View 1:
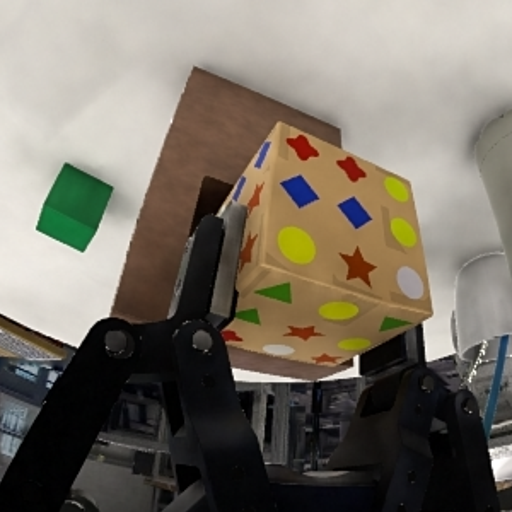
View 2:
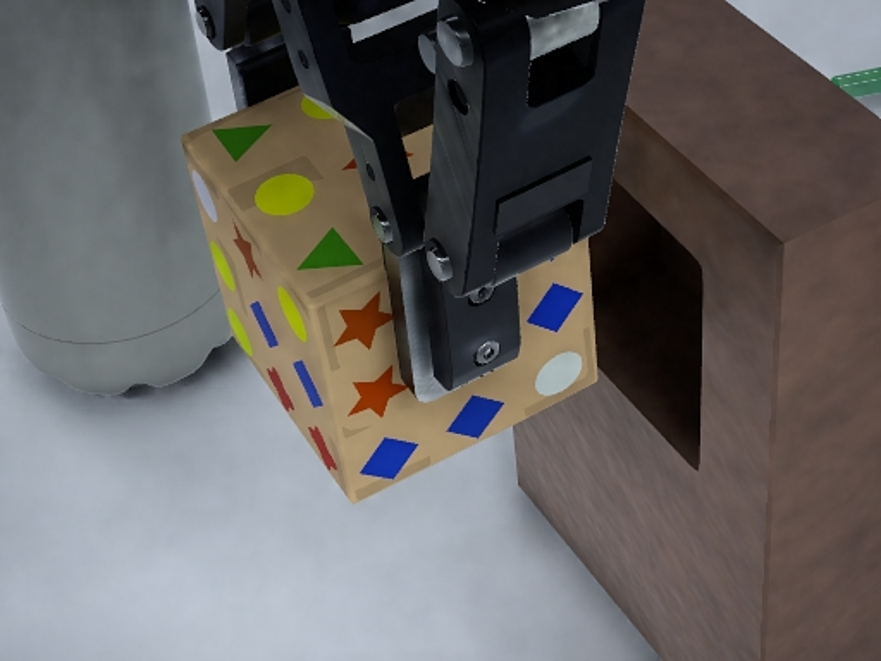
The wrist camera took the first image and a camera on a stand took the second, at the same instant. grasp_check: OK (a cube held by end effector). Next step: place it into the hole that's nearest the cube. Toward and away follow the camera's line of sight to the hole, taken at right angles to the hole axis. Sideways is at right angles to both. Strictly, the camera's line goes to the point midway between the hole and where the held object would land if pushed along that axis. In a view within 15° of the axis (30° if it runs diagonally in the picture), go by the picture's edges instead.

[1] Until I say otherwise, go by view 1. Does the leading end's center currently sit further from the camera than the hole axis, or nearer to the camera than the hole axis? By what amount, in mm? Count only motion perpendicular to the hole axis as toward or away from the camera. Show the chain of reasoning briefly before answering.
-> View 1: leading end at (271, 290), hole at (252, 243)
View 2: leading end at (520, 204), hole at (617, 290)
Let g be the gap along the axis, d the offset away from view 1's camera, and s the offset to the right in view 1
s ≈ 19.1 mm
In view 1 it looks -8.9 mm out along the axis: 0.61 g + 0.79 d - 0.07 s = -8.9
In view 2 it looks 9.9 mm out along the axis: 0.92 g + 0.38 d + 0.06 s = 9.9
Solving: g = 19.8 mm, d = -24.8 mm
Final answer: 24.8 mm nearer

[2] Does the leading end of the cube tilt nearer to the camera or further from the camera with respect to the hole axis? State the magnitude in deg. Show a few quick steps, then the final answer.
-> If it were straight, the cube would be seen about 35° from end-on
It's seen about 36° from end-on
Its back end leans 36 - 35 = 1° further from the camera, so its leading end points nearer to the camera
Final answer: 1° nearer
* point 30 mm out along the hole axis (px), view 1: (283, 210)
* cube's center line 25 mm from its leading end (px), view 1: (304, 261)
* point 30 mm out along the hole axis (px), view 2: (491, 348)
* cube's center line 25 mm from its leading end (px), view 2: (405, 257)
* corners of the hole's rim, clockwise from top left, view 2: (533, 102), (703, 261), (701, 478), (548, 314)
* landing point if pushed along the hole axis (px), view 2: (608, 165)
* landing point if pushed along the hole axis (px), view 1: (250, 307)
